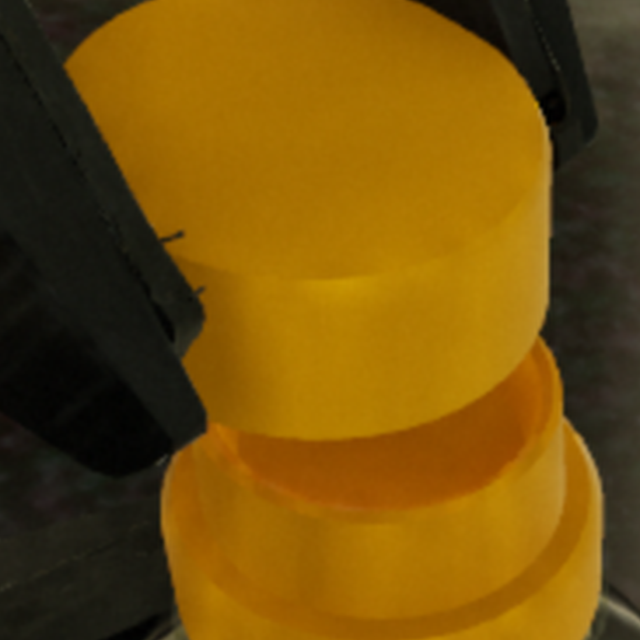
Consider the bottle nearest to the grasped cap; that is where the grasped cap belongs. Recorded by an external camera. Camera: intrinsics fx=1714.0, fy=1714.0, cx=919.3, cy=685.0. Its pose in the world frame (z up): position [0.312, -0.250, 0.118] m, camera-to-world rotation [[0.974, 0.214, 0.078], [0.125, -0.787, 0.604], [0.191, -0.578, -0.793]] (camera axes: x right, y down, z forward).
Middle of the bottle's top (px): (378, 383)
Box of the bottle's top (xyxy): [184, 260, 563, 520]
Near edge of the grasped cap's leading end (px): (334, 442)
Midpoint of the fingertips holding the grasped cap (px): (356, 275)
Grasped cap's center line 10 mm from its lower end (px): (308, 151)
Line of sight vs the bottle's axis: 45°
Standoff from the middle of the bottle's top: 8.1 mm
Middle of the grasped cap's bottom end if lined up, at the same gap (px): (371, 293)
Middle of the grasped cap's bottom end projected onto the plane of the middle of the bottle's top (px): (330, 367)
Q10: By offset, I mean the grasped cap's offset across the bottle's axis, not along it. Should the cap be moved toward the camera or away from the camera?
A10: toward the camera
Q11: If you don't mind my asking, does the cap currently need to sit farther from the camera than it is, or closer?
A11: closer
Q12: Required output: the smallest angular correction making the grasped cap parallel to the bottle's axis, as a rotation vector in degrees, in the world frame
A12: [-1, -1, 0]
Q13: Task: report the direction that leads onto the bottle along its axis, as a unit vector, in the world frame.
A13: [0.00, 0.00, -1.00]
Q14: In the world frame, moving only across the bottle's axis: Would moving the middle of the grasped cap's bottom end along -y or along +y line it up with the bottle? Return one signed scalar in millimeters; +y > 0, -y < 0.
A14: -0.5
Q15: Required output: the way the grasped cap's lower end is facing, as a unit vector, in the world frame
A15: [-0.01, 0.01, -1.00]
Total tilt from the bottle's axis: 1°
